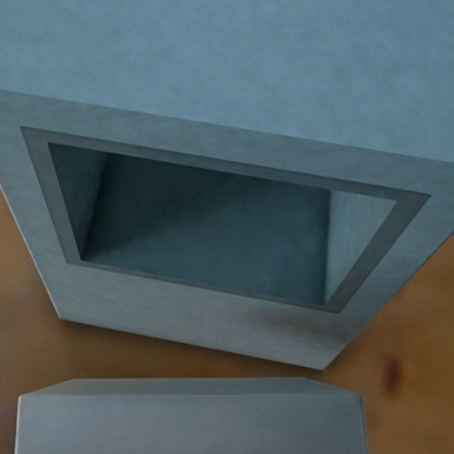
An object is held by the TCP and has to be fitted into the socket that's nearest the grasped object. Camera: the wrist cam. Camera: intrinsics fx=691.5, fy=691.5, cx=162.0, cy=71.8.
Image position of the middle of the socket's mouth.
(207, 236)
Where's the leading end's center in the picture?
(188, 384)
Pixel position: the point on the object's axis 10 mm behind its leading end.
(189, 437)
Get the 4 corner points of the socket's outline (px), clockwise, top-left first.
(46, 141), (397, 200), (325, 305), (80, 260)
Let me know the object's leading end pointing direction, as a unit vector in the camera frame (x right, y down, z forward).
[-0.01, -0.93, 0.37]
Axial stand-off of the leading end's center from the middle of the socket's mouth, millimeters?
25.5 mm
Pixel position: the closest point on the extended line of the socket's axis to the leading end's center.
(187, 364)
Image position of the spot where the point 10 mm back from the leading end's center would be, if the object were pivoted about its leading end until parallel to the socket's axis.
(180, 436)
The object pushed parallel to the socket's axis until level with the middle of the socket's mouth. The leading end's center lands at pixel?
(206, 267)
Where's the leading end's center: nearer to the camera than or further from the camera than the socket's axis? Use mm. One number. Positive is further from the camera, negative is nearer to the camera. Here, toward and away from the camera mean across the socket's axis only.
18.9
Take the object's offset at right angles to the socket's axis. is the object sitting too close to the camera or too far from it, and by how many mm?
too far from the camera, 18.9 mm
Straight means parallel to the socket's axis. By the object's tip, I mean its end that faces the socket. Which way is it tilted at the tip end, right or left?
left
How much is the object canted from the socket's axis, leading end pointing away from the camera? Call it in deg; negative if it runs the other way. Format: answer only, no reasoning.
-13
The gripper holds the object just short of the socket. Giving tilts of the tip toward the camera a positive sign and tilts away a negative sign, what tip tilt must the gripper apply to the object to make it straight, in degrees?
-13°
